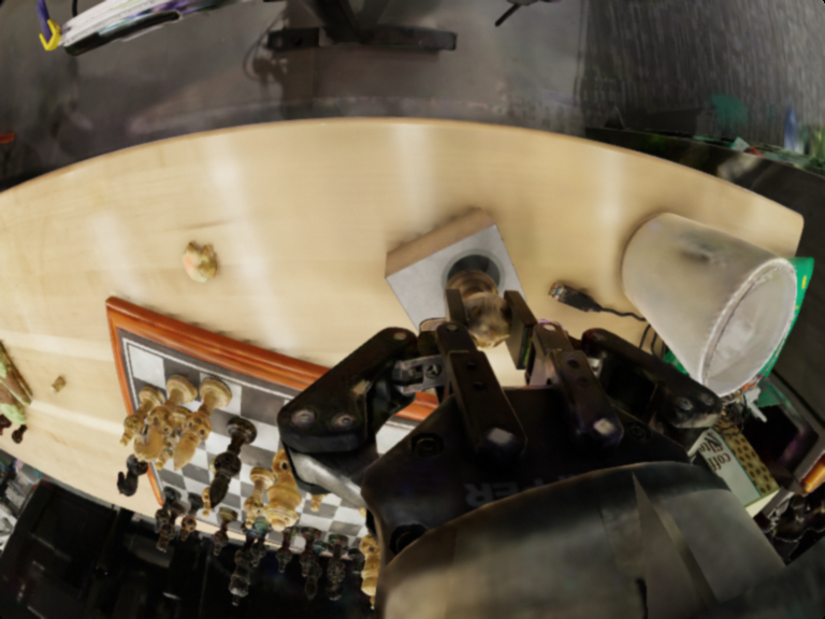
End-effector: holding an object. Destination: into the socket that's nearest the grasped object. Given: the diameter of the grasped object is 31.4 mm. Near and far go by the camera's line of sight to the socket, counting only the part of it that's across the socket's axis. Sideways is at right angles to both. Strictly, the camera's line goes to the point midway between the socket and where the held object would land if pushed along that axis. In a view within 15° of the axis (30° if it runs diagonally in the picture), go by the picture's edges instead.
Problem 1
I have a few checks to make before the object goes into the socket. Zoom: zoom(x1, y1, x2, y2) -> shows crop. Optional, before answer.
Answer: zoom(340, 210, 570, 440)
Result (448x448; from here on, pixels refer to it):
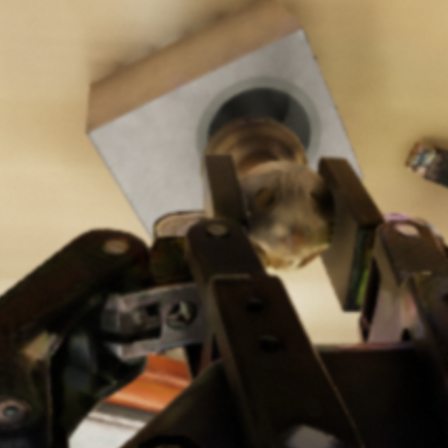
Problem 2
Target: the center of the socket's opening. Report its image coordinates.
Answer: (259, 137)
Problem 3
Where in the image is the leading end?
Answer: (253, 168)
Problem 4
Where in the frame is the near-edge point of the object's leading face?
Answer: (231, 120)
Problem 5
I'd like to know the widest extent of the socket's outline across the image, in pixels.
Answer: 105
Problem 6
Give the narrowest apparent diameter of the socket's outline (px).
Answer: 94
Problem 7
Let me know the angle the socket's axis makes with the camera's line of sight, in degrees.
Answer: 27
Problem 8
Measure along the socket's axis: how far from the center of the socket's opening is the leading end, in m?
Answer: 0.0086 m
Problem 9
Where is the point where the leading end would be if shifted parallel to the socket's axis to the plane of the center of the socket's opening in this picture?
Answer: (248, 155)
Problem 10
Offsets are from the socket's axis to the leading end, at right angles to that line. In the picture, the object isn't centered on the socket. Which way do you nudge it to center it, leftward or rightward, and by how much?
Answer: Rightward, 5.3 mm
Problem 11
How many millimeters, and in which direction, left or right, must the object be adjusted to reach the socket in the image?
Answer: 5.3 mm, right
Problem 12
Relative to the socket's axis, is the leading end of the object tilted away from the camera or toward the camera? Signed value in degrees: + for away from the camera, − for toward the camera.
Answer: 12
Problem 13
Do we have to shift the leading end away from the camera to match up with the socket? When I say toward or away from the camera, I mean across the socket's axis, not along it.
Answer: No
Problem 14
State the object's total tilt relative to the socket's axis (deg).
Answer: 13
